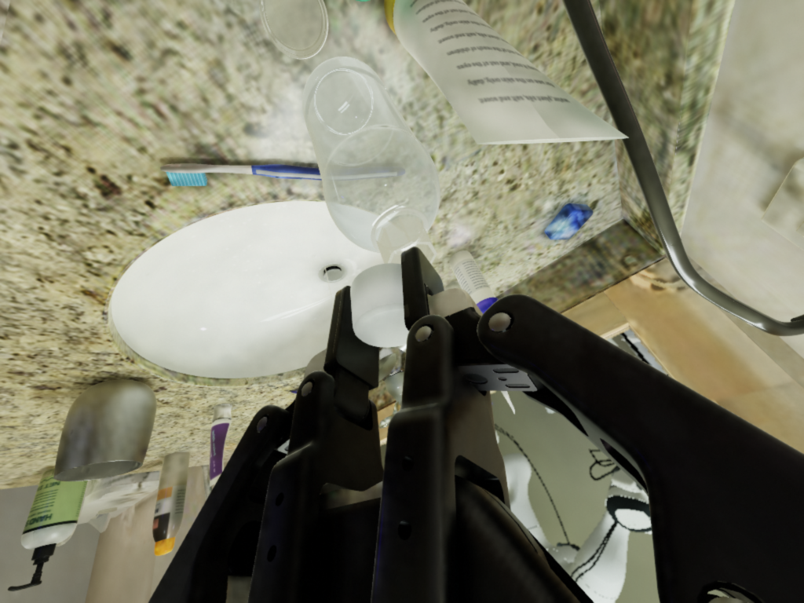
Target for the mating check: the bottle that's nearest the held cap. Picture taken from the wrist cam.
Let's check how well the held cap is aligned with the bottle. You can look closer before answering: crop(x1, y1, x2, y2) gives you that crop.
crop(270, 200, 460, 390)
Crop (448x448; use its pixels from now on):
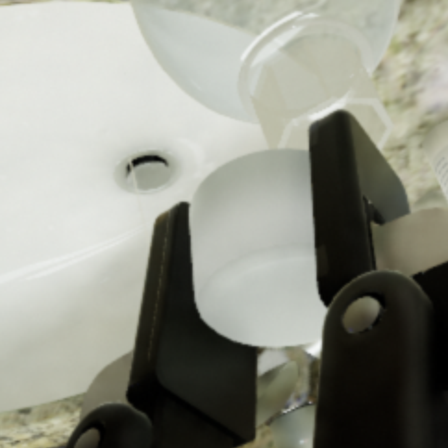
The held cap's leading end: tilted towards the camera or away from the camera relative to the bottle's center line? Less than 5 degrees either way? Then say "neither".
away
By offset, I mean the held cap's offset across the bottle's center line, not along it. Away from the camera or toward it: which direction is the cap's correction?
Away from the camera.
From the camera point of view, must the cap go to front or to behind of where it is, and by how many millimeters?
To behind, 7 mm
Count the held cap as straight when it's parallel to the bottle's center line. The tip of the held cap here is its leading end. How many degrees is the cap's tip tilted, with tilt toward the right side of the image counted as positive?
7°
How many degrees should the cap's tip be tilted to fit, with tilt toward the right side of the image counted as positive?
-7°
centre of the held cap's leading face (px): (276, 209)
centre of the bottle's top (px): (334, 143)
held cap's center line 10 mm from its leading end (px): (283, 257)
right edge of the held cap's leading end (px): (360, 187)
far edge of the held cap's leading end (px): (296, 257)
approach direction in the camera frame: [-0.28, -0.80, 0.53]
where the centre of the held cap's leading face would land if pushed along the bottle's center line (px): (255, 147)
